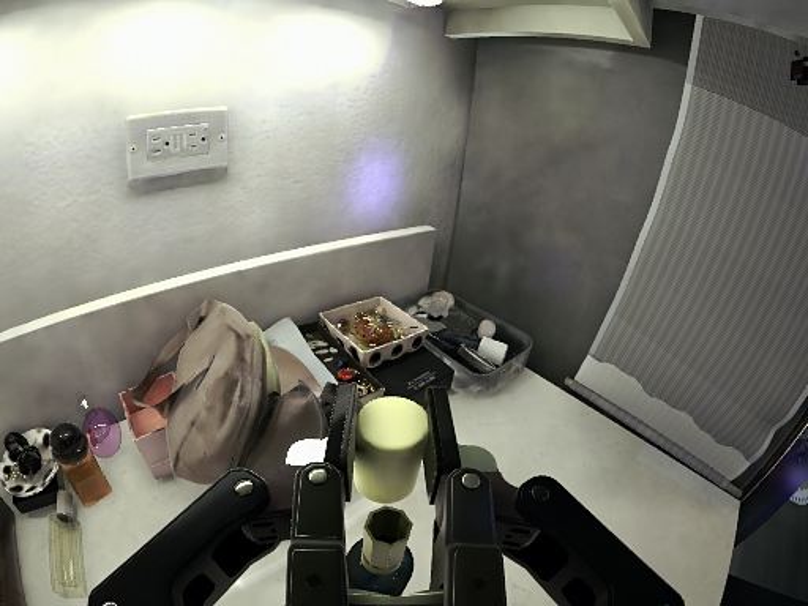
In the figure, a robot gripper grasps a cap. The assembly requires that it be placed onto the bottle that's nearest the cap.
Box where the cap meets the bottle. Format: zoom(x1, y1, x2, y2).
zoom(300, 360, 500, 560)
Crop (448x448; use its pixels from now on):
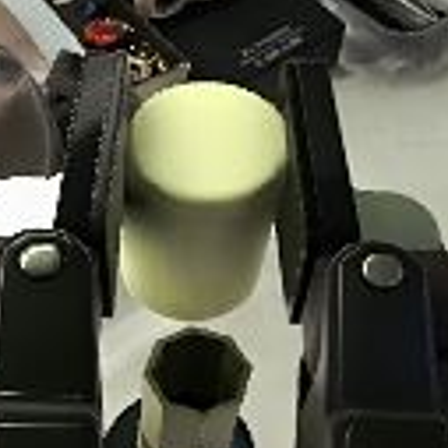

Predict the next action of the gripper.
Move the cap 4 mm right and 11 mm closer to the camera. Then guide it straight on.

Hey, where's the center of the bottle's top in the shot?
(198, 371)

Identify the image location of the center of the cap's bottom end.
(191, 265)

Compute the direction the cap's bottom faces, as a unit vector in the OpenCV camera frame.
[-0.09, 0.88, 0.47]

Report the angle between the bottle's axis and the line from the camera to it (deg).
26°

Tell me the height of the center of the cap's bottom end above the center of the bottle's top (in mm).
22 mm

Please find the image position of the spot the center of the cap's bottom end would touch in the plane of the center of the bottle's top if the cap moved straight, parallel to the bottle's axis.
(183, 323)

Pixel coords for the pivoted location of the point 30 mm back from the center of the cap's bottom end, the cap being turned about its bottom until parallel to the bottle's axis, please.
(204, 160)
